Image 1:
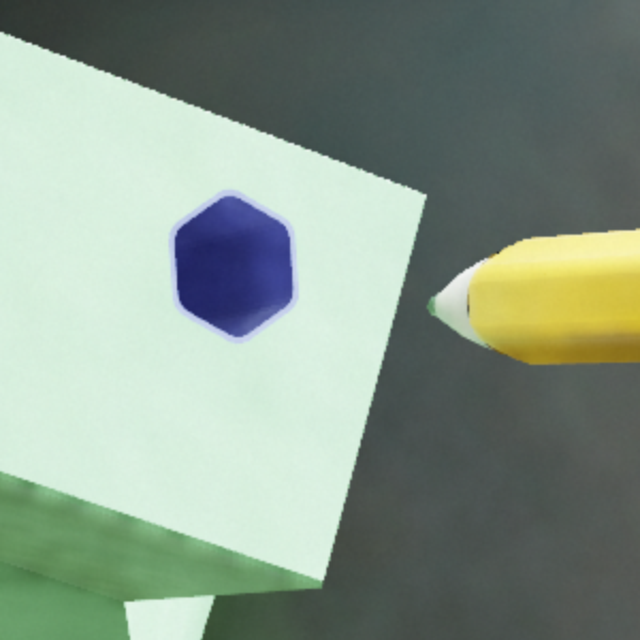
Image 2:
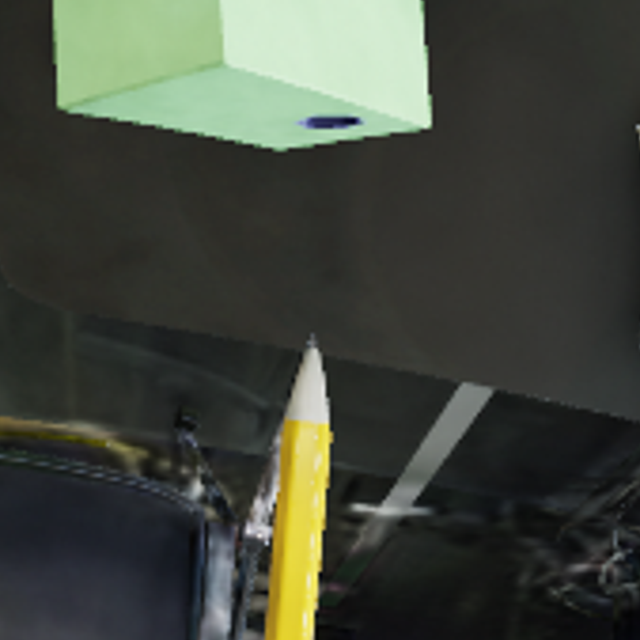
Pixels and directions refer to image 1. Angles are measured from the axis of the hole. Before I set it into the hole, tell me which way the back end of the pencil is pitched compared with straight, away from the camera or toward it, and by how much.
Toward the camera by 4.9°
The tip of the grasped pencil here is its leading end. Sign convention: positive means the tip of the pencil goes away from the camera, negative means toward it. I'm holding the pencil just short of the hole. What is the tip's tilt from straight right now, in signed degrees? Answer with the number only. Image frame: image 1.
4.9
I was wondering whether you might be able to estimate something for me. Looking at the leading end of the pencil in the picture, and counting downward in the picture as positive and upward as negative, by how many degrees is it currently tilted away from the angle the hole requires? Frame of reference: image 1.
-2.9°
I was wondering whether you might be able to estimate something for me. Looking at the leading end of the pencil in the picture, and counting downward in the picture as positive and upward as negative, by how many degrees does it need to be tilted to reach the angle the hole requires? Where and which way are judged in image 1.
+2.9°
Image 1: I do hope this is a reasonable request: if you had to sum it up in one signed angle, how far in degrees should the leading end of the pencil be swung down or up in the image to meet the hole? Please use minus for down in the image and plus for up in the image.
-2.9°
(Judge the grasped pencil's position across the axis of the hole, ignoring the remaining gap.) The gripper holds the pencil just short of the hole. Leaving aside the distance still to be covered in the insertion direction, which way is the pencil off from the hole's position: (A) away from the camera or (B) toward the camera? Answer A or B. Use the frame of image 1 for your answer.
B
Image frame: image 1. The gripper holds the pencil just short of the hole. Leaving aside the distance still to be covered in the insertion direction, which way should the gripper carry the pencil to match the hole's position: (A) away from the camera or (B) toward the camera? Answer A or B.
A
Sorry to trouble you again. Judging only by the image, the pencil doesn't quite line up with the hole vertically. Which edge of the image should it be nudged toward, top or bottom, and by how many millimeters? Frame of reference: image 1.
Top, 5.2 mm
